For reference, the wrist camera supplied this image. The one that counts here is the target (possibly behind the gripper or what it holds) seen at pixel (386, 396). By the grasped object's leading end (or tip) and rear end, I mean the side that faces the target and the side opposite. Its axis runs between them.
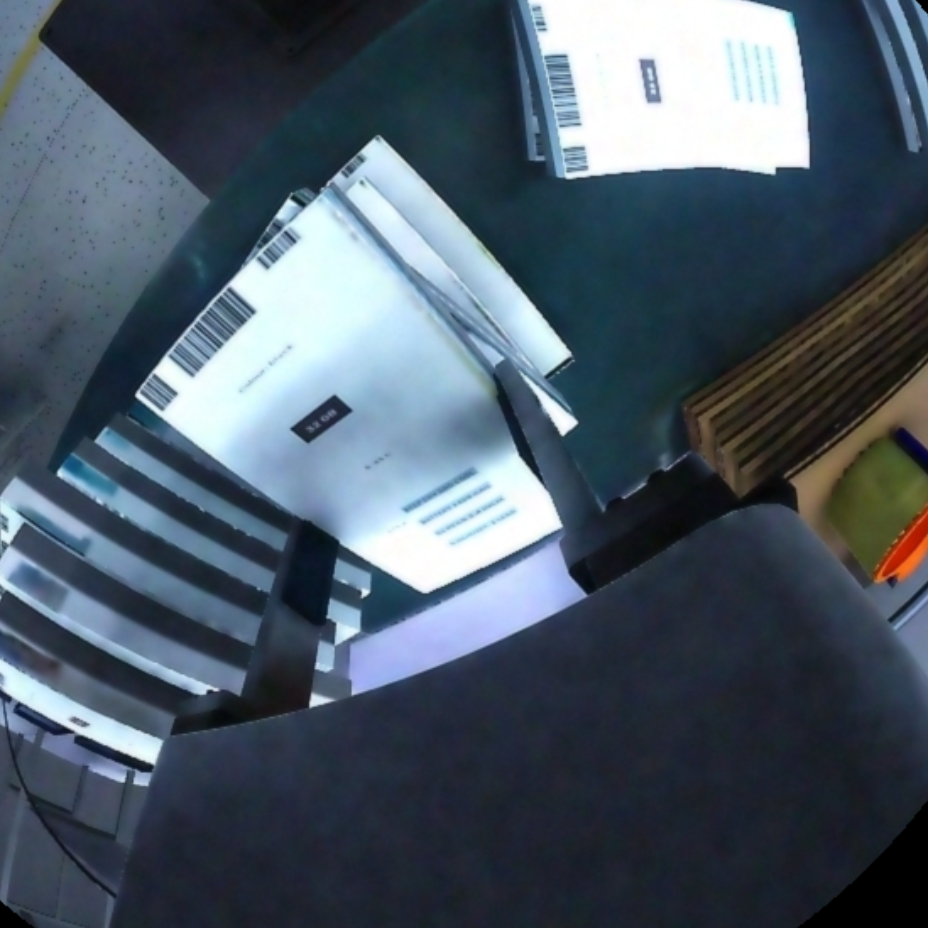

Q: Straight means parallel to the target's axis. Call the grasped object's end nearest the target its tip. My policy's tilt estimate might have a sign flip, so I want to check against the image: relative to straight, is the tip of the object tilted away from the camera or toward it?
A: The tip is tilted toward the camera.
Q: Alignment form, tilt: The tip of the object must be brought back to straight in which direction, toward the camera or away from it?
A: The tip must be brought back 4° away from the camera.
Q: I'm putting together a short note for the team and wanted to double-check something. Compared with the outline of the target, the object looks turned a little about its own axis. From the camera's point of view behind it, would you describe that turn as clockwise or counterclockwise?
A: Clockwise
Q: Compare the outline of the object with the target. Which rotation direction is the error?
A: Clockwise
